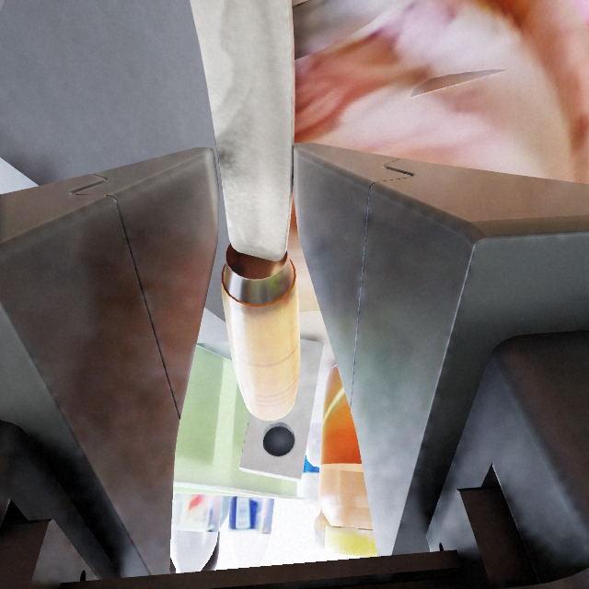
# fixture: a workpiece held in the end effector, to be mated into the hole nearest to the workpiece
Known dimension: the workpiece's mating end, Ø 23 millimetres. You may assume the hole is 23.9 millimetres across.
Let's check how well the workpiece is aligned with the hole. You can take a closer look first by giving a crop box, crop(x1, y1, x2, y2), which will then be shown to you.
crop(180, 250, 440, 510)
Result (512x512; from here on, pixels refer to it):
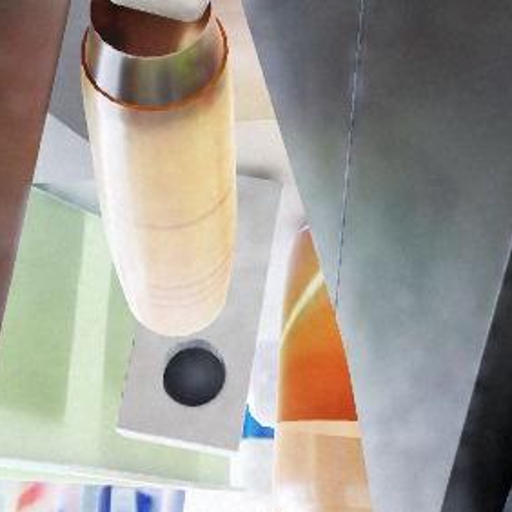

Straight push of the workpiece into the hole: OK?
Not yet. Tilt the workpiece's tail end 10 degrees down in the image, pivoting on its leading end. Move the workpiece 3.9 mm up in the image. Then slide it straight in.
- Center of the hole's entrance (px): (193, 372)
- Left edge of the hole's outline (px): (159, 372)
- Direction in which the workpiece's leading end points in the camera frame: [0.00, 0.55, 0.83]
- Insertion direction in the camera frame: [-0.01, 0.39, 0.92]

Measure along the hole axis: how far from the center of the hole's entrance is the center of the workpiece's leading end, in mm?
Can't tell exactly when looking along the axis: about 151 to 189 mm. A look from the side would settle it.
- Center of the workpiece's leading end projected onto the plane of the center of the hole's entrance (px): (194, 383)
